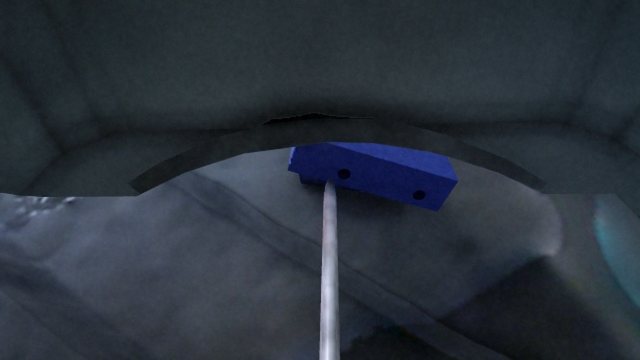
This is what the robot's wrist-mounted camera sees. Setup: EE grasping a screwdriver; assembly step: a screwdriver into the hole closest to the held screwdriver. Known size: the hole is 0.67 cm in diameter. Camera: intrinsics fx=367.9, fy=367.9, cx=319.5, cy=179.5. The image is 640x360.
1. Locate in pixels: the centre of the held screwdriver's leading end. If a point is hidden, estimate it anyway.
(330, 178)
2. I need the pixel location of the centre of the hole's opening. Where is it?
(344, 174)
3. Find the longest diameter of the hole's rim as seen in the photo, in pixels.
13
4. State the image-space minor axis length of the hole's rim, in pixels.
11
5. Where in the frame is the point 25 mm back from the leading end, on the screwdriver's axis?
(330, 209)
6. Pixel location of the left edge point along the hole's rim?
(337, 174)
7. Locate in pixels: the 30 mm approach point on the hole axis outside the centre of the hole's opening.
(345, 212)
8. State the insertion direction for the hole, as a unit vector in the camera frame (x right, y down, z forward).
[0.03, -0.59, 0.81]
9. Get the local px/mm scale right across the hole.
2.0
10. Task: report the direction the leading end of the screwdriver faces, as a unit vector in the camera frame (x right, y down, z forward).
[0.02, -0.54, 0.84]
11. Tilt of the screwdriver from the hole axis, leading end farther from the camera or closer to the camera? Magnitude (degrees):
4 degrees farther
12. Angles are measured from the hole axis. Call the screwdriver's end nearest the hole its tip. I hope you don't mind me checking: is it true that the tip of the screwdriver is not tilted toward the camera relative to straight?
Yes
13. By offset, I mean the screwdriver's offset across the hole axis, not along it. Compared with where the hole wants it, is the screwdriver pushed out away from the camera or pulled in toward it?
Pulled in
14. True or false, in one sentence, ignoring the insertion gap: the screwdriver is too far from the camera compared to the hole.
False, it is not too far from the camera.
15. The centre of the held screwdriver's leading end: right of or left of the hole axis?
left
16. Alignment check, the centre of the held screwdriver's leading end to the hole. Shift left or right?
right
